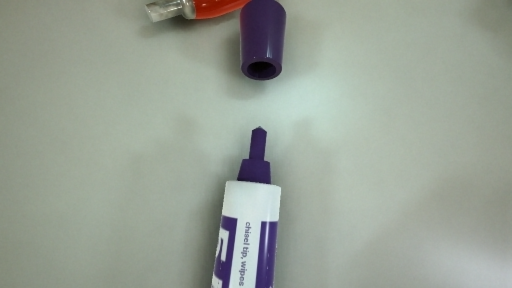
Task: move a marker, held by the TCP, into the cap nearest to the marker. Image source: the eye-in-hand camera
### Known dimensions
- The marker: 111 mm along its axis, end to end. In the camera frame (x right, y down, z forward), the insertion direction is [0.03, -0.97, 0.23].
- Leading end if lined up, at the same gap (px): (259, 130)
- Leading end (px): (260, 125)

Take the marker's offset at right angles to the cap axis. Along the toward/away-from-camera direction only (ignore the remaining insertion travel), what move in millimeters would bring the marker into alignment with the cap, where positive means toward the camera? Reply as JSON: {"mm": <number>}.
{"mm": -4.9}

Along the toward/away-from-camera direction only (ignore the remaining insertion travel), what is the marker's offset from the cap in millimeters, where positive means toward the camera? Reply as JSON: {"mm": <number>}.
{"mm": 4.9}
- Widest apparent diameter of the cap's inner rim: 30 px
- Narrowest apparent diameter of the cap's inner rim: 17 px
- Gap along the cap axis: 23.6 mm
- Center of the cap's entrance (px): (261, 70)
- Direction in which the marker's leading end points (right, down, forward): [0.11, -0.97, 0.24]
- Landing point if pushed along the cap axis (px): (261, 62)

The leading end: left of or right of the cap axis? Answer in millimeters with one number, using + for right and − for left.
0.1

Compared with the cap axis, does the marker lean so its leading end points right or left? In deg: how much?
4.4 degrees right
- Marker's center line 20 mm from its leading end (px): (253, 187)
